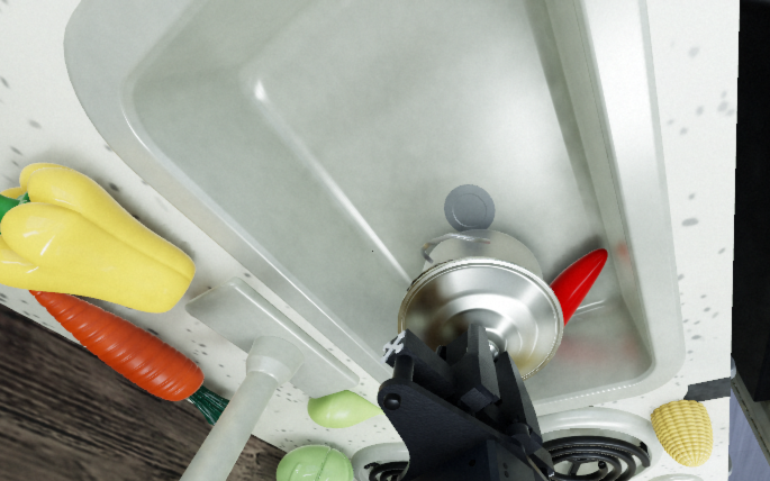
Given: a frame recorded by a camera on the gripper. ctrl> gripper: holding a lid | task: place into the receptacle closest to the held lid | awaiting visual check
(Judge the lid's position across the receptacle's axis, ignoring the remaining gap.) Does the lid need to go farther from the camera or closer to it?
Closer to the camera, by 27.7 mm.
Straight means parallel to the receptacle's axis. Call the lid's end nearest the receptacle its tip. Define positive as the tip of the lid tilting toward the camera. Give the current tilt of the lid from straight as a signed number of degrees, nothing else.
-7
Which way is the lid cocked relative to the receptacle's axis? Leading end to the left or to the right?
left
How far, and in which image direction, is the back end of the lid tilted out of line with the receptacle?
3° to the right
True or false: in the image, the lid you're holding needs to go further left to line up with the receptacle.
True
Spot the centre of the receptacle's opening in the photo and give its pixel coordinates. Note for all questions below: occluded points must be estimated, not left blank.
(456, 280)
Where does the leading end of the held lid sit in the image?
(480, 332)
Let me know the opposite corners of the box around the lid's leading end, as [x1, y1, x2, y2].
[397, 256, 562, 388]
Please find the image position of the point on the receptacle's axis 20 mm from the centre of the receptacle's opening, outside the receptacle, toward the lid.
(451, 307)
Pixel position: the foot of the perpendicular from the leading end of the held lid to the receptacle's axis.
(455, 288)
